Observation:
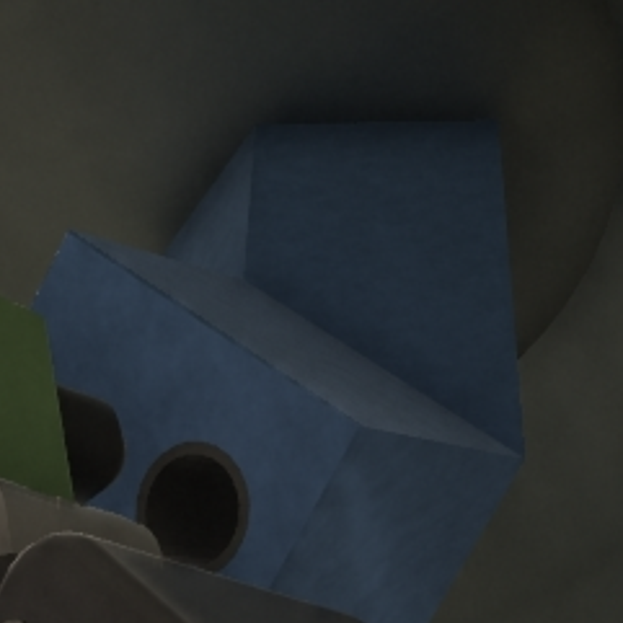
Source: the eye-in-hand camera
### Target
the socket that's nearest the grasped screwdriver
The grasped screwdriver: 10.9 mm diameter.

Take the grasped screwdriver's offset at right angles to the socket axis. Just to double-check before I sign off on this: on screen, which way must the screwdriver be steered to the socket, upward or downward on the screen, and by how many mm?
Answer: Downward, 4.1 mm

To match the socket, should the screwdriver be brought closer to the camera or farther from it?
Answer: Farther

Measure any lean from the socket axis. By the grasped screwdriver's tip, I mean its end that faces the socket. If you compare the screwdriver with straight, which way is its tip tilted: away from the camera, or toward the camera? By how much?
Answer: Toward the camera, 14 degrees

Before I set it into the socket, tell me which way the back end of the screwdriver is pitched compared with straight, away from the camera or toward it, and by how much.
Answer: Away from the camera by 14°

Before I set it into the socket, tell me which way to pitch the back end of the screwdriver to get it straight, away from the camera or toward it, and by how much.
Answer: Toward the camera by 14°

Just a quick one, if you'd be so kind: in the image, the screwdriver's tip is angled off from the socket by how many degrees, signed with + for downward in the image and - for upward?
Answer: +8°
